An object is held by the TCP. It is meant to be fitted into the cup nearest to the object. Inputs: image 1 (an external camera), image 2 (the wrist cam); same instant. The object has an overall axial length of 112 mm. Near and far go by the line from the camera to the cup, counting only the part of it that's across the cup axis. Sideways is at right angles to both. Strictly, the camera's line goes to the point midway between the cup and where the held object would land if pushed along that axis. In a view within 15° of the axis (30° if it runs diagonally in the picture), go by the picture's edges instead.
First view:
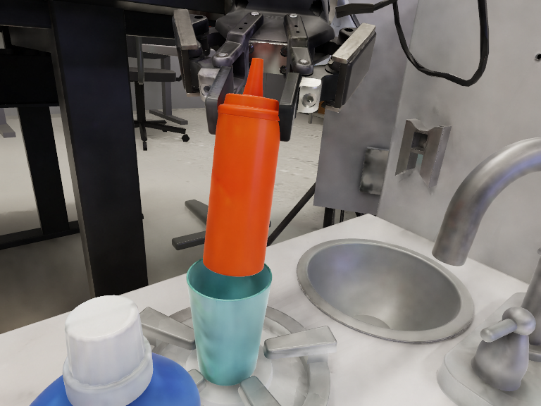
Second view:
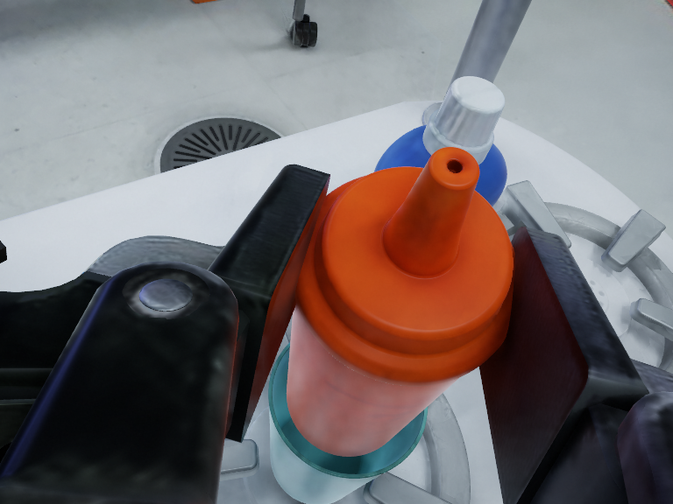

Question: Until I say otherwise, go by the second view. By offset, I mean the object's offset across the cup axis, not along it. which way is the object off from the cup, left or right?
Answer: left

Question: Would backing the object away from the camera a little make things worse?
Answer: No

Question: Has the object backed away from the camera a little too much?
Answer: No

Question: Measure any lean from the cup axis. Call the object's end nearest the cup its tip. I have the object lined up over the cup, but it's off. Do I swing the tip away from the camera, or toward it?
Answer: Toward the camera.
